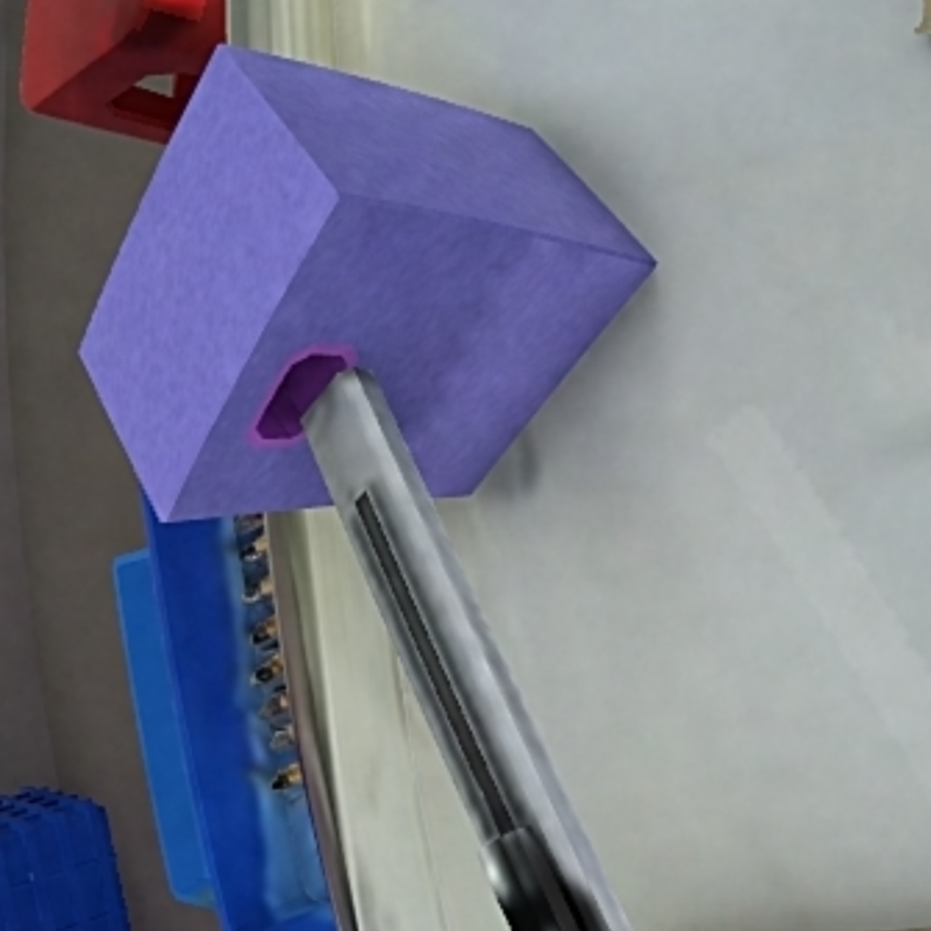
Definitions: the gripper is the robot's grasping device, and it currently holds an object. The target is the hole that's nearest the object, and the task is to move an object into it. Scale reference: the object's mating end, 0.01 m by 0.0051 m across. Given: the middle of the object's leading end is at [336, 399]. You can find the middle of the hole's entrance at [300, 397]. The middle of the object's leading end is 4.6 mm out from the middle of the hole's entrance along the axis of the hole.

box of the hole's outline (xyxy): [255, 353, 347, 439]
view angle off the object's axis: 56°
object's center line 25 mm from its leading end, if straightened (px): [453, 577]
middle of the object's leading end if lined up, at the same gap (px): [318, 426]
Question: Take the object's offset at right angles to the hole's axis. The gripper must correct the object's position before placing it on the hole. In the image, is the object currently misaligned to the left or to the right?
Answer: To the right
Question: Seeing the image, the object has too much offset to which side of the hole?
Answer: The right
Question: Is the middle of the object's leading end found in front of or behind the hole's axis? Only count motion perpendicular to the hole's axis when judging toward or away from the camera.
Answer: in front
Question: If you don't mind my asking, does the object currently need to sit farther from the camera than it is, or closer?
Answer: farther
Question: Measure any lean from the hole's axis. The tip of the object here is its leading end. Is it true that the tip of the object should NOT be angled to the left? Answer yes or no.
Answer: no
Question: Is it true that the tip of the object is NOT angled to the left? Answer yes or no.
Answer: yes
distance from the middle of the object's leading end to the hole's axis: 4 mm
